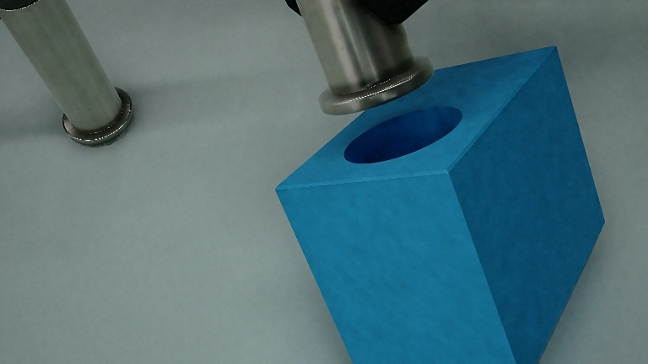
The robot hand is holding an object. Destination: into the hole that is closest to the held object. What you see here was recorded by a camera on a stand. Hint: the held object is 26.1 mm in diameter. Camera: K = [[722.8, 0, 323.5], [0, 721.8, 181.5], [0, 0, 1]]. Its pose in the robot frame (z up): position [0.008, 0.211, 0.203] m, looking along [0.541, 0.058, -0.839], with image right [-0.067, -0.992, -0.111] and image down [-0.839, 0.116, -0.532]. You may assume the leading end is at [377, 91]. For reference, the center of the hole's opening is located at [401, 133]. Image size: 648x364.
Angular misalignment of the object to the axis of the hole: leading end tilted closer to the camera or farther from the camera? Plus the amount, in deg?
1° closer

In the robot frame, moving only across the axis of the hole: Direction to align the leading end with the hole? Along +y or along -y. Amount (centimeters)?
0.2 cm -y

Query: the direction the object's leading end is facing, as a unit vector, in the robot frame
[-0.59, -0.23, -0.78]

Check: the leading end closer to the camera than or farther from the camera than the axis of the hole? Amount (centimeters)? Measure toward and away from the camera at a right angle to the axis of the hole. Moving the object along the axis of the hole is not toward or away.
0.1 cm closer

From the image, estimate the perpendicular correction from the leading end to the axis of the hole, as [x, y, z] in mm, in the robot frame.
[0.9, -1.6, -0.2]

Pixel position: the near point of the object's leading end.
[382, 105]

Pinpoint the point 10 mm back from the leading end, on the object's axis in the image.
[362, 48]

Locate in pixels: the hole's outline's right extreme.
[461, 111]

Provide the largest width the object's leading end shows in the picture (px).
120

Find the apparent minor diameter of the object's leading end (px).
28

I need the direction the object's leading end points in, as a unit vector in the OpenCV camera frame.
[0.35, 0.88, 0.32]

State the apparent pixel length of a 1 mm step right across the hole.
4.5

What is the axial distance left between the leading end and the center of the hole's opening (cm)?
1.1

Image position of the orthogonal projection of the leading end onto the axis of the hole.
[384, 87]

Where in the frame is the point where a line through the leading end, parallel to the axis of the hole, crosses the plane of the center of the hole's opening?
[395, 137]
